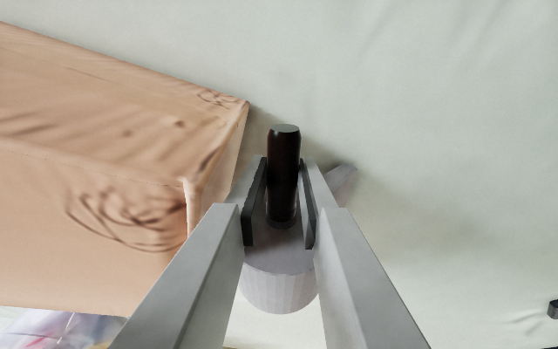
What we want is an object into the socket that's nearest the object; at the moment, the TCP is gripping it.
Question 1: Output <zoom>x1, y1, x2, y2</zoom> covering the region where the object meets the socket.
<zoom>200, 100, 400, 300</zoom>
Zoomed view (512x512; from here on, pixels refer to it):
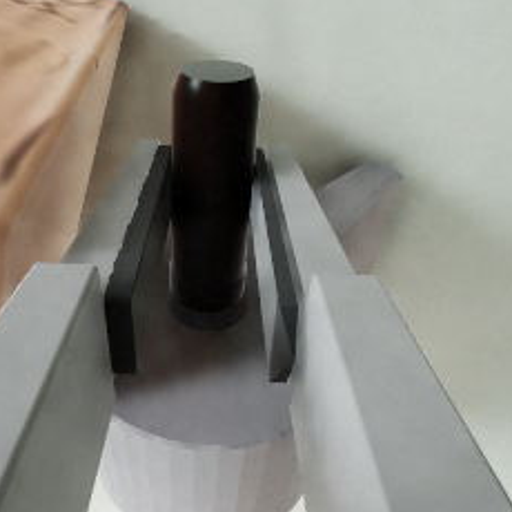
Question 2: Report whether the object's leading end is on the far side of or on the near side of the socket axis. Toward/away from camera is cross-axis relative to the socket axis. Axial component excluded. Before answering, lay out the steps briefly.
Leading end at (207, 283), socket at (208, 296)
Gap along the axis ≈ 7.5 mm
Pushed straight in, it lands at (206, 306)
Its miss has a component of 10.8 px to the near side
Scale that way ≈ 3.34 px/mm
Offset = 10.8 / 3.34 = 3.2 mm
So: Near side
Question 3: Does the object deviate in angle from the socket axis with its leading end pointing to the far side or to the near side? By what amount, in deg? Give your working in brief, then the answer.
Leading end at (207, 283)
30 mm back along its center line: (212, 163)
If it were straight, that would be at (211, 165)
The difference has a component of 2.2 px to the far side
At about 2.81 px/mm, that's 2.2 / 2.81 = 0.8 mm
Its back end leans asin(0.8 / 30) = 2° that way, so its leading end points to the near side
So: Near side, 2°
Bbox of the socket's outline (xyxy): [166, 266, 250, 331]
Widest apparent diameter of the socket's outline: 85 px
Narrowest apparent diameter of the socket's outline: 65 px
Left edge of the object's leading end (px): (170, 281)
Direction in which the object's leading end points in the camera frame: [-0.03, 0.84, 0.53]
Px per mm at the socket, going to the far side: 3.3
